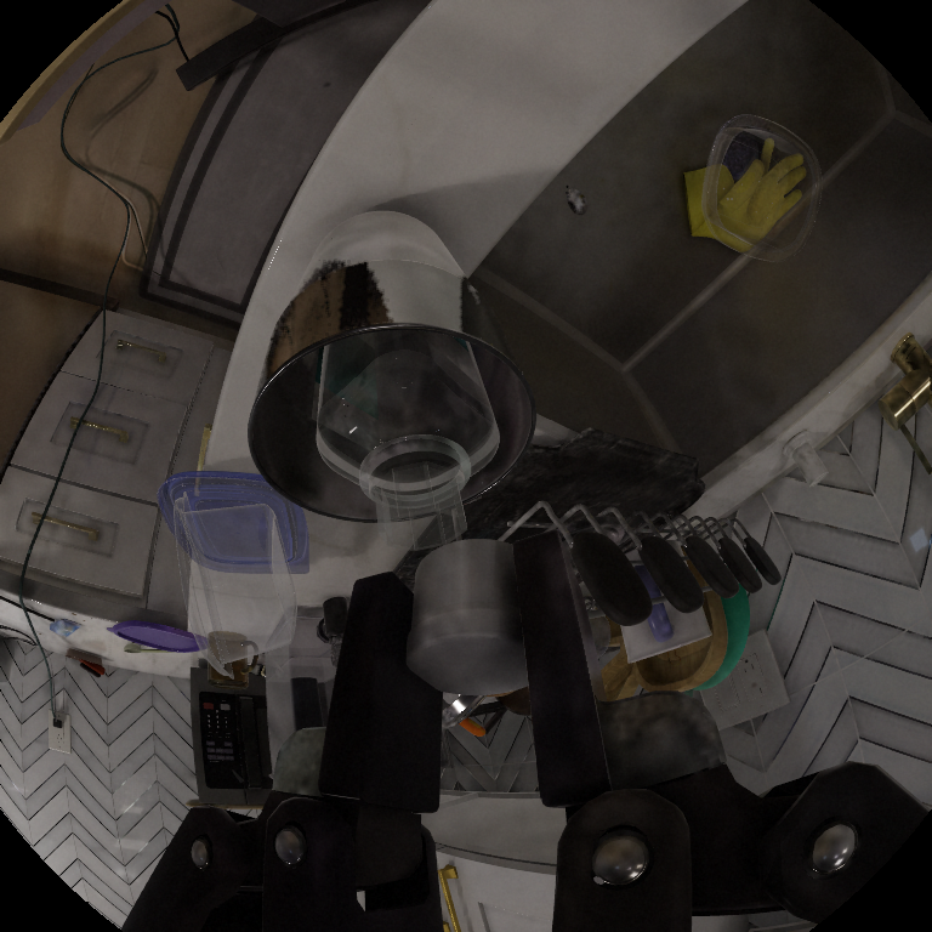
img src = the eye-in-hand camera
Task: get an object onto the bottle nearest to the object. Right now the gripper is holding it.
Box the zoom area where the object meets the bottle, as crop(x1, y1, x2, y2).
crop(280, 430, 560, 710)
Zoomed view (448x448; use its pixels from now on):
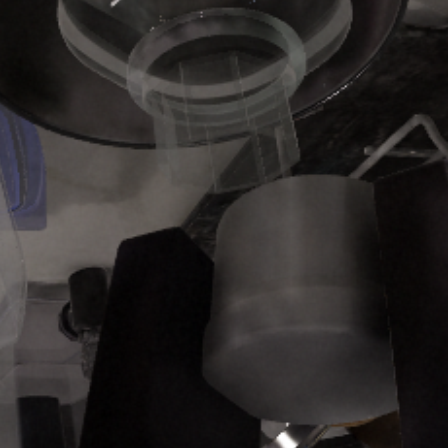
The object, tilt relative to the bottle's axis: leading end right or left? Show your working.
Leading end at (316, 240)
10 mm back along its center line: (318, 312)
If it were straight, that would be at (335, 321)
The difference has a component of 15.9 px left
At about 9.24 px/mm, that's 15.9 / 9.24 = 1.7 mm
Its rear end leans asin(1.7 / 10) = 10° that way, so its leading end points right
=> right
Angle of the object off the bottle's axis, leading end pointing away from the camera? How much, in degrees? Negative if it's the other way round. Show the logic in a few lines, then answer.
If it were straight, the object would be seen about 71° from end-on
It's seen about 52° from end-on
Its rear end leans 71 - 52 = 19° towards the camera, so its leading end points away from the camera
=> 19
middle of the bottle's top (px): (231, 162)
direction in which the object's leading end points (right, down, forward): [0.00, -0.59, 0.81]
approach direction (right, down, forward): [-0.20, -0.80, 0.57]
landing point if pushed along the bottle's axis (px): (296, 152)
